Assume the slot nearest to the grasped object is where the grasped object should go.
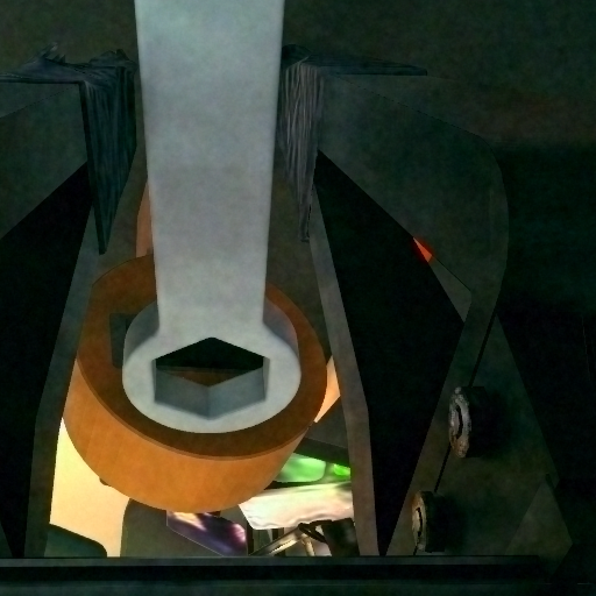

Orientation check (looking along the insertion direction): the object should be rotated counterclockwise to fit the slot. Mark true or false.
True

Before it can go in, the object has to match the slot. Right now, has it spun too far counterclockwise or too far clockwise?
clockwise

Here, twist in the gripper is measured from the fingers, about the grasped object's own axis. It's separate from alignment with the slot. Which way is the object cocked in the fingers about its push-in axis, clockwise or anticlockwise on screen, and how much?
anticlockwise, 2°

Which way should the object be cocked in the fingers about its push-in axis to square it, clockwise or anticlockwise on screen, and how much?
clockwise, 2°

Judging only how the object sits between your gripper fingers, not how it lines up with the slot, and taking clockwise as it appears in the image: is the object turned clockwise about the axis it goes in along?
No

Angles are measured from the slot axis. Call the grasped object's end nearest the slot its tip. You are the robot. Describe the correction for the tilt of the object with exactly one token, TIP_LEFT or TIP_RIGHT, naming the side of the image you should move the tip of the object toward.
TIP_LEFT

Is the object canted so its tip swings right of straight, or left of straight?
Right

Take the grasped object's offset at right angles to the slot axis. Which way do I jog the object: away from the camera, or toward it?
away
